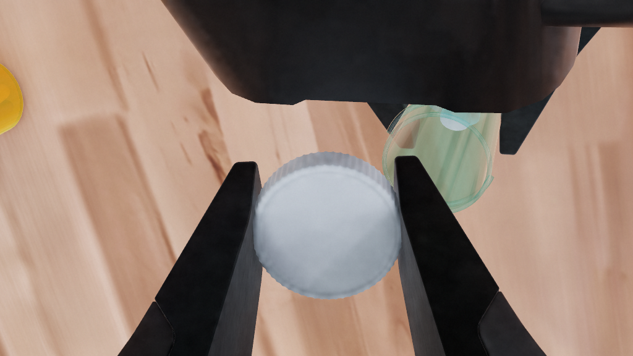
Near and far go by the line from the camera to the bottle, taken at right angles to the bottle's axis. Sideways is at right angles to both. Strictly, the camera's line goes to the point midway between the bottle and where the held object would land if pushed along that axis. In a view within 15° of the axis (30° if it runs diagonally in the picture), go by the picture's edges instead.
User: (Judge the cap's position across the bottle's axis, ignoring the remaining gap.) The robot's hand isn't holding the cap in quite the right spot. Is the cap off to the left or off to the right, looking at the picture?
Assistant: It's off to the left.
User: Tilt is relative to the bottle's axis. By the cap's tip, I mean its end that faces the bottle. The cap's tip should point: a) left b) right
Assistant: b
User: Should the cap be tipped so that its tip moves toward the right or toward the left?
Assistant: Its tip should move toward the right.
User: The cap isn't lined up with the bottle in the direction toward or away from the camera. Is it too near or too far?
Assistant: Too far
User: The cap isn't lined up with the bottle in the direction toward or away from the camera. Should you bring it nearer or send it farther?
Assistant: Nearer
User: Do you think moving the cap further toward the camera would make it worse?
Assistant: No
